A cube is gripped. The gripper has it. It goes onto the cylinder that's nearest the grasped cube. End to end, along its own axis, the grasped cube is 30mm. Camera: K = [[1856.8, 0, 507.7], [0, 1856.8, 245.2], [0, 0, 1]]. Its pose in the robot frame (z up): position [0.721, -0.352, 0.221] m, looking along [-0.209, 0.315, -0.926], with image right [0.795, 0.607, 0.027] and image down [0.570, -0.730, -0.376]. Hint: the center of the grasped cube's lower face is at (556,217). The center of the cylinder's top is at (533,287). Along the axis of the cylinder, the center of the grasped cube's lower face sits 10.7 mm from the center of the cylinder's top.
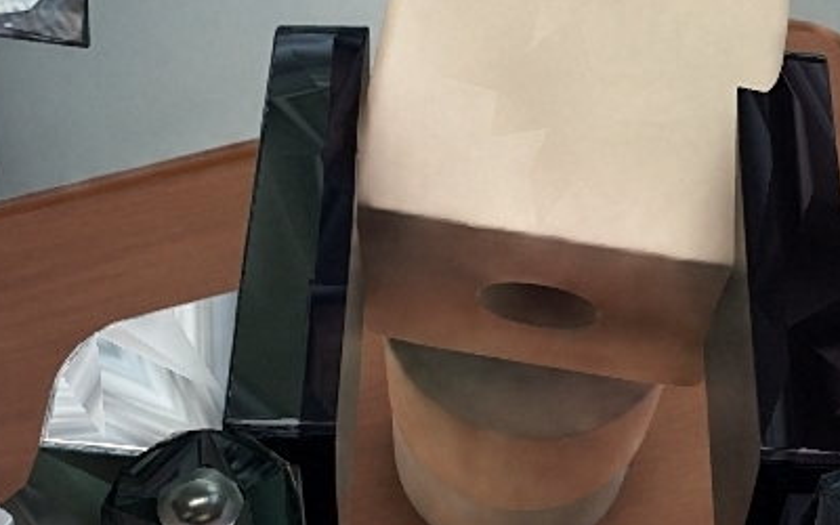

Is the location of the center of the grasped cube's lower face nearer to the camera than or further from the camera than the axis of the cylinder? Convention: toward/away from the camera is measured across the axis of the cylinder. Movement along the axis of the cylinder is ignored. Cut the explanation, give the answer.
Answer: further
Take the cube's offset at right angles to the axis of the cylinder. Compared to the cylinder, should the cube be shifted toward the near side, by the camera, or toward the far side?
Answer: Toward the near side, 2.7 mm.
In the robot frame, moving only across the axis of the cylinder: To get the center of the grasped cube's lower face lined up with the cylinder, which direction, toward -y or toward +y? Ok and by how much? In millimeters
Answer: -y, 3.0 mm
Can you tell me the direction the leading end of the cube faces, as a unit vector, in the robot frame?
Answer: [-0.01, 0.01, -1.00]
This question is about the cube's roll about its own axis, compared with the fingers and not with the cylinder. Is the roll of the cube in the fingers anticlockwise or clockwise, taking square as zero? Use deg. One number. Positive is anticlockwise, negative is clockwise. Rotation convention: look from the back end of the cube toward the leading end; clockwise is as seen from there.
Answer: -8
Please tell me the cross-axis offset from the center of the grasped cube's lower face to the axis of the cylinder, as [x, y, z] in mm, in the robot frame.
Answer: [0.3, -3.0, 0.0]
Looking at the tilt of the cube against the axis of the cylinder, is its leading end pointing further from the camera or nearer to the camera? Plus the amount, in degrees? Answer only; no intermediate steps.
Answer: further, 1 deg
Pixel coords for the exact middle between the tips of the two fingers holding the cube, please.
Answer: (545,117)
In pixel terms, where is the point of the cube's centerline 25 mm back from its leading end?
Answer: (574,93)
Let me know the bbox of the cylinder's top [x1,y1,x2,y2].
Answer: [377, 147, 688, 439]
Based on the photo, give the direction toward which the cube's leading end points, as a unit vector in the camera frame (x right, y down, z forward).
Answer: [-0.03, 0.36, 0.93]
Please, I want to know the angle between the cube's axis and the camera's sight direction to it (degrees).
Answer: 22 deg
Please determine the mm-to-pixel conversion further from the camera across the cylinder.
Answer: 10.0
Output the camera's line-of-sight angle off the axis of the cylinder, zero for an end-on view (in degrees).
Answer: 21 deg
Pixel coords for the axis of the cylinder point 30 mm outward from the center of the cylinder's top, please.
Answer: (548,151)
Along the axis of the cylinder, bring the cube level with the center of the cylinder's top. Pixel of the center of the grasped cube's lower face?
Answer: (550,262)
